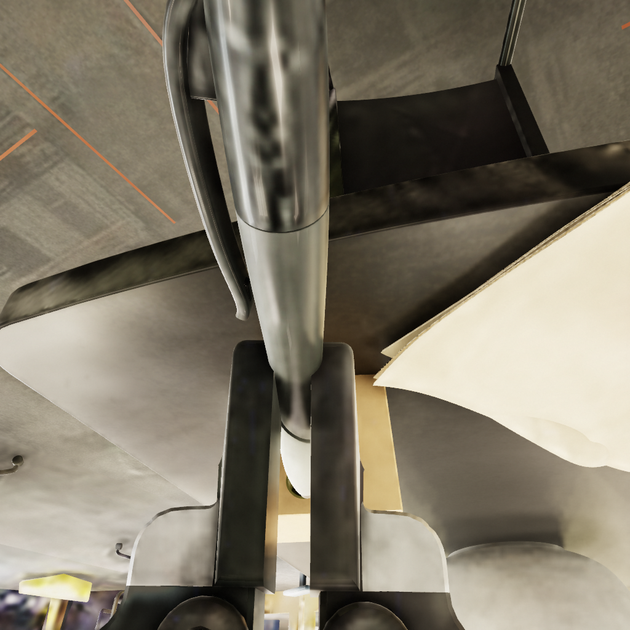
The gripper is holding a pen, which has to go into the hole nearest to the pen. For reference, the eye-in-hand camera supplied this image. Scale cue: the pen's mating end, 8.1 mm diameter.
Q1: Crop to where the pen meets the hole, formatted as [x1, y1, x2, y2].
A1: [250, 420, 390, 560]
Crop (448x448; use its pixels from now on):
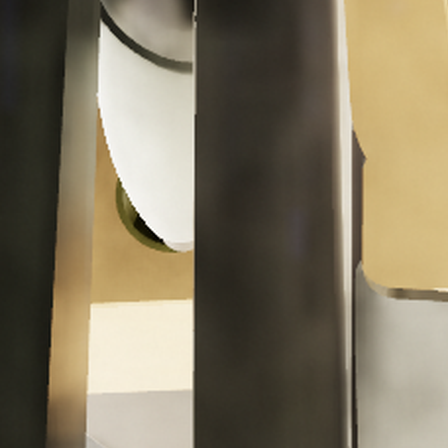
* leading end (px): (182, 230)
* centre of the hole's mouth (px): (174, 192)
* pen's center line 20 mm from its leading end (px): (176, 160)
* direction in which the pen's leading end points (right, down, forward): [0.01, 0.58, 0.82]
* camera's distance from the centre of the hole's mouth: 16.3 cm
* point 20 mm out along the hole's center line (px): (166, 110)
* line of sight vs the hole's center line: 20°
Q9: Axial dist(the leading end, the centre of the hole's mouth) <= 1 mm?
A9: no
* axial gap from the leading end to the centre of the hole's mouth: 6 mm
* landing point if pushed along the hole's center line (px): (184, 251)
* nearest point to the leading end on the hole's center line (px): (171, 170)
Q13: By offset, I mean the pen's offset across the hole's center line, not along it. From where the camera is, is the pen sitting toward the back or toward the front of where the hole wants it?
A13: front
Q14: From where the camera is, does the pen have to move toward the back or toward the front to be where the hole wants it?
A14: back
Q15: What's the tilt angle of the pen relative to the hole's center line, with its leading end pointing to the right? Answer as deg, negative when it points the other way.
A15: 0
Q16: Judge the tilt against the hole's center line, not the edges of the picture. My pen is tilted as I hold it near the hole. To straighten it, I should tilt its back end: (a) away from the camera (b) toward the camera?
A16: a
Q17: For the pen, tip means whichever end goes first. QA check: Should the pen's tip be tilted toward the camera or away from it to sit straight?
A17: The tip should be tilted 3° toward the camera.
